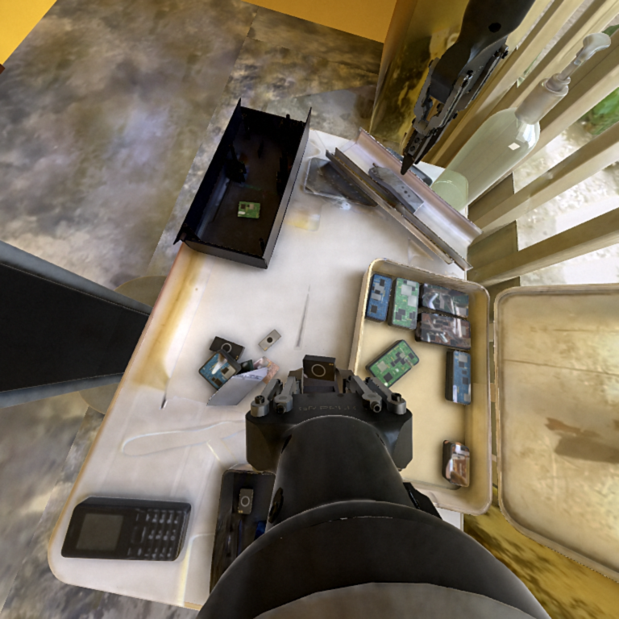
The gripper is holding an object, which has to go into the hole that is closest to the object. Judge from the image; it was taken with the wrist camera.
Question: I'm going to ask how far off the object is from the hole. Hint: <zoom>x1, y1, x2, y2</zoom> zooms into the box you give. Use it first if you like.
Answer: <zoom>260, 320, 360, 420</zoom>
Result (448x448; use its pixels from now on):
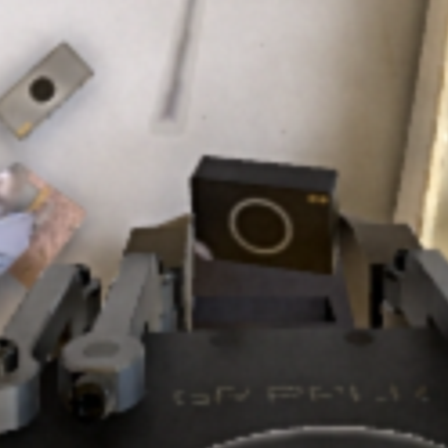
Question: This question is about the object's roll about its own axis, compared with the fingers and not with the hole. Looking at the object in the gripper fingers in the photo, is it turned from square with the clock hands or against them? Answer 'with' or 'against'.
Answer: with
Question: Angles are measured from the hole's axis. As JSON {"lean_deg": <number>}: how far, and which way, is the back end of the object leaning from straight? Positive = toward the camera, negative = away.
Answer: {"lean_deg": 8}
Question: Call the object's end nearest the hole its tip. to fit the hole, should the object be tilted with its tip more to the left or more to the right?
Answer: left
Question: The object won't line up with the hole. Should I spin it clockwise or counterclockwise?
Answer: Spin it 19° counterclockwise.
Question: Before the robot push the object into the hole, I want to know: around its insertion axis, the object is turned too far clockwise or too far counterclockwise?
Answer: Too far clockwise
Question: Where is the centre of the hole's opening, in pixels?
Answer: (262,309)
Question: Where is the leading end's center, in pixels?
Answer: (266,253)
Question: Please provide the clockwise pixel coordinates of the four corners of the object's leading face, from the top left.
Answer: (205,232), (339,249), (333,276), (193,257)
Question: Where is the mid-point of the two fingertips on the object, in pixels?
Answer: (262,218)
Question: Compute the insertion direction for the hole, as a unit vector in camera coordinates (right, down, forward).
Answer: [-0.05, 0.98, 0.19]
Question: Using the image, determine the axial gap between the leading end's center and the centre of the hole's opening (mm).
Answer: 16.0
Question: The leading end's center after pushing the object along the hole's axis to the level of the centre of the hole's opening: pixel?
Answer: (263,309)
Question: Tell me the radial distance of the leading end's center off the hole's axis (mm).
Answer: 0.3
